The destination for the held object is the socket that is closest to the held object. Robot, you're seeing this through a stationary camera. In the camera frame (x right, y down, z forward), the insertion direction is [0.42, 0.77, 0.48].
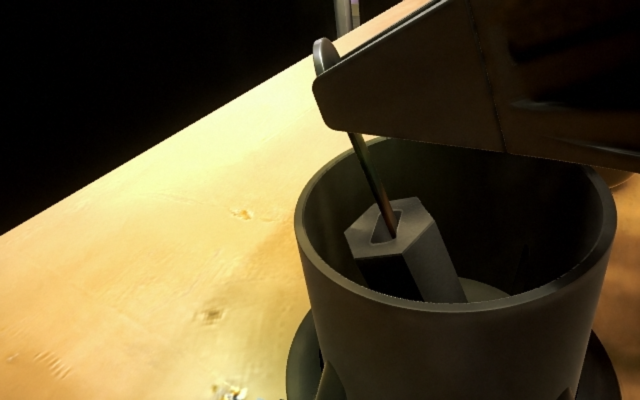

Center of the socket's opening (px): [386, 226]
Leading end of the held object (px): [394, 230]
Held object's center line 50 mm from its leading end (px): [328, 64]
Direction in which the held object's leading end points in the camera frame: [0.38, 0.77, 0.51]
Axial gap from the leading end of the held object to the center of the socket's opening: 0.5 mm
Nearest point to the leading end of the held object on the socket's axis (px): [385, 225]
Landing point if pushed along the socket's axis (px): [395, 231]
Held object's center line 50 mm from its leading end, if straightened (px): [318, 66]
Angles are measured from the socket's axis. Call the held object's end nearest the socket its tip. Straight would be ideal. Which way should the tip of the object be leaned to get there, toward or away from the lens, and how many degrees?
Toward the lens, 1.8°
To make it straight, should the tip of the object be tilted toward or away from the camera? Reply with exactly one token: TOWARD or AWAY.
TOWARD
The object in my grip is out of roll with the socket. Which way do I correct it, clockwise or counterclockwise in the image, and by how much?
Clockwise, by 10.4°.
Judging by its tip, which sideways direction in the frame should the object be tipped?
Right
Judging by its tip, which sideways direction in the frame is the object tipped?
Left
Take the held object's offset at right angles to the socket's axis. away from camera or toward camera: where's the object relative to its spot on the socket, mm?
toward camera, 4.1 mm
